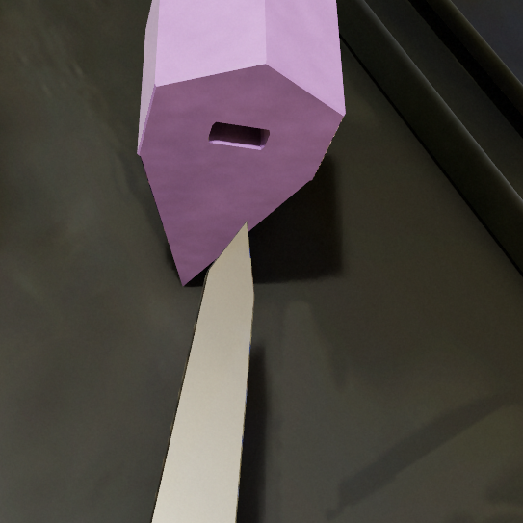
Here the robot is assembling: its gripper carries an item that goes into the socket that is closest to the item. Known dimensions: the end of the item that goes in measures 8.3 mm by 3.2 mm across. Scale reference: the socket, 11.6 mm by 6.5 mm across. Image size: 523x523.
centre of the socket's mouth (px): (238, 136)
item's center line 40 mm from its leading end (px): (198, 413)
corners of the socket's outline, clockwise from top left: (213, 121), (271, 130), (263, 150), (206, 142)
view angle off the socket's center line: 50°
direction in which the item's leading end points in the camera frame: [0.20, -0.80, 0.57]
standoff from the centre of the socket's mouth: 18.5 mm
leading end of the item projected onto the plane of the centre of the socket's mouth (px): (244, 147)
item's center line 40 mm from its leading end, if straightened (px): (246, 419)
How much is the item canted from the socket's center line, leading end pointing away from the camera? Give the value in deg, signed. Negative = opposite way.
1
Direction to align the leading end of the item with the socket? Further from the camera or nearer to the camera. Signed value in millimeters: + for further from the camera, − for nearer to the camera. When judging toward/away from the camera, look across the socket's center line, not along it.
-3.7
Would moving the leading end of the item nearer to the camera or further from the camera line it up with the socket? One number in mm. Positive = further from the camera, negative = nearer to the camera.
-3.7
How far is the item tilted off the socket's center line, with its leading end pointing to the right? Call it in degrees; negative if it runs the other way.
12
